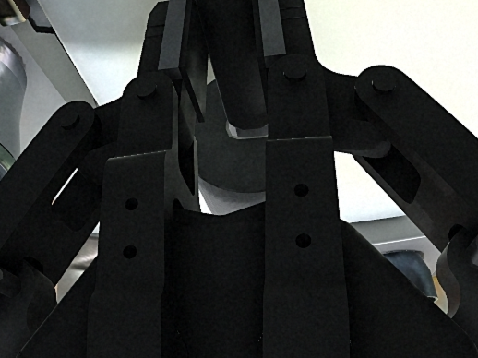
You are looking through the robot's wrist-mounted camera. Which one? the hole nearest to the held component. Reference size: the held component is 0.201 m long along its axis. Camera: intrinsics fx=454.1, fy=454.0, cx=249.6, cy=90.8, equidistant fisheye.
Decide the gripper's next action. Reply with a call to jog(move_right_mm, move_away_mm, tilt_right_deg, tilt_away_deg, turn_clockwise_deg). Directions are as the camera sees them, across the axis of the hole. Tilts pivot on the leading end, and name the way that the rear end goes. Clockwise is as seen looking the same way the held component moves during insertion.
jog(-0.1, 8.3, 1, -4, 0)
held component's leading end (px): (251, 121)
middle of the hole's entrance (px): (252, 123)
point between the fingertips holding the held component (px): (228, 13)
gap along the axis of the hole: 13.2 mm
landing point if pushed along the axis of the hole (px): (255, 140)
